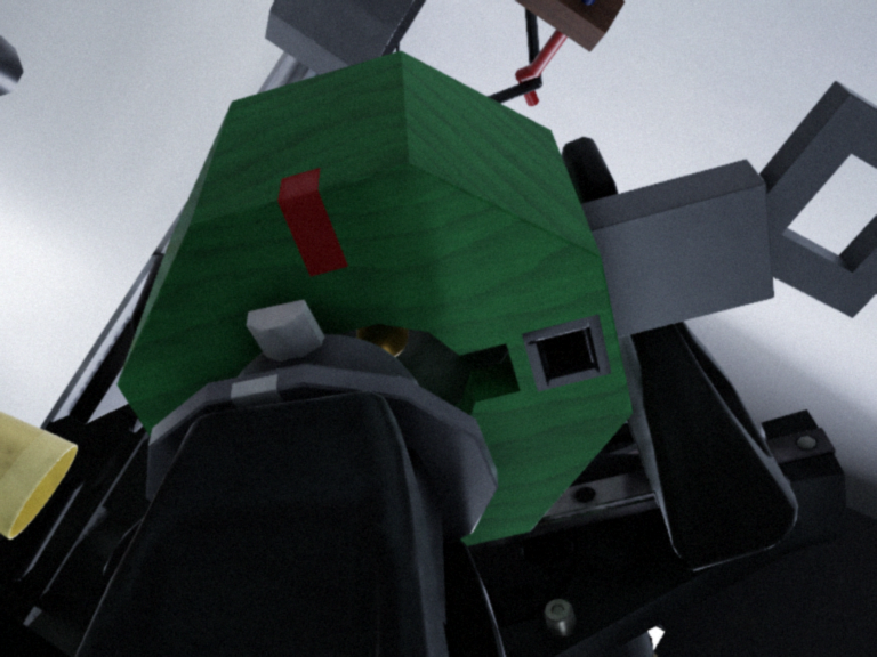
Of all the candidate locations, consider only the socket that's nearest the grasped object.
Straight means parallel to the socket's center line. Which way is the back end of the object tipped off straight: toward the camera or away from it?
The back end is tipped away from the camera.

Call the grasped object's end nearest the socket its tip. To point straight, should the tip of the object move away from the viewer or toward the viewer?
away

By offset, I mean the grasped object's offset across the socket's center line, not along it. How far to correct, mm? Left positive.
-7.4 mm

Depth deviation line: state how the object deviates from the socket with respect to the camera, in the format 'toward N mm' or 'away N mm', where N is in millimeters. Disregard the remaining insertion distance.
toward 6.0 mm

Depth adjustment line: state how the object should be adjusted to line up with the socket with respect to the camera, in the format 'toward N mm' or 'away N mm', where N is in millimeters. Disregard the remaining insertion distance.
away 6.0 mm

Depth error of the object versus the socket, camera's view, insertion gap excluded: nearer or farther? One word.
nearer
